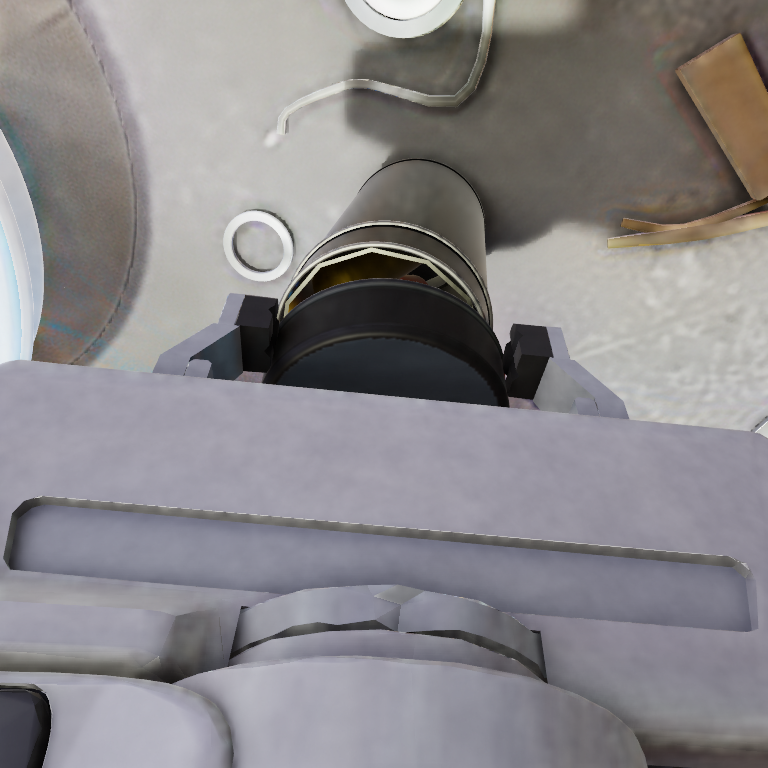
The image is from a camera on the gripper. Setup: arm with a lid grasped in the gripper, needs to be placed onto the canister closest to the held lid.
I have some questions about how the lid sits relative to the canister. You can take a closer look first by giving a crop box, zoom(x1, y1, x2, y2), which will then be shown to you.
zoom(180, 190, 560, 570)
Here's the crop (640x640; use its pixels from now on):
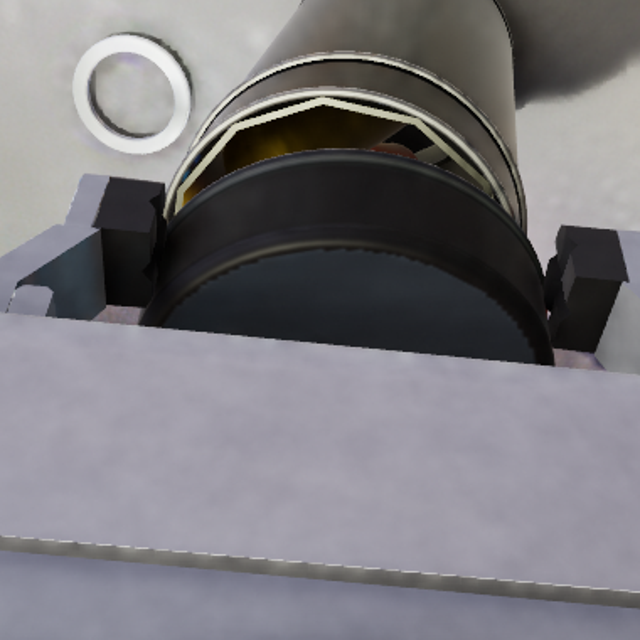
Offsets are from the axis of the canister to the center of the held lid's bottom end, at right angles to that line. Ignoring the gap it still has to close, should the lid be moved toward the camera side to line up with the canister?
Yes
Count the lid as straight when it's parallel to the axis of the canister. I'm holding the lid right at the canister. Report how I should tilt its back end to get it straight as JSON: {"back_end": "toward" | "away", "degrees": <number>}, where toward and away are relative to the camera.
{"back_end": "toward", "degrees": 12.7}
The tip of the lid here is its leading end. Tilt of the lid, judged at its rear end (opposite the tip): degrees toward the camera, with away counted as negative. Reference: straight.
-12.7°
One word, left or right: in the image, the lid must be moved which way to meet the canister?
left
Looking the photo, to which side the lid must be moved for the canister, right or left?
Left
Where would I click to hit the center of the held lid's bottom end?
(344, 316)
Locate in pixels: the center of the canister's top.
(336, 270)
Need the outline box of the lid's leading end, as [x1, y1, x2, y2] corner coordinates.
[144, 147, 545, 446]
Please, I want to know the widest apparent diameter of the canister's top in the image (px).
371
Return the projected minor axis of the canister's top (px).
330
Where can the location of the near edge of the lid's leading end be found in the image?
(403, 154)
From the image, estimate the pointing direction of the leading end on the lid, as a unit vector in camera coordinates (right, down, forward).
[0.02, -0.69, 0.73]
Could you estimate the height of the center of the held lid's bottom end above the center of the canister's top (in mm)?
12.8
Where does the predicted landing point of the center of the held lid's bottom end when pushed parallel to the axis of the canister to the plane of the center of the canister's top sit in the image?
(352, 288)
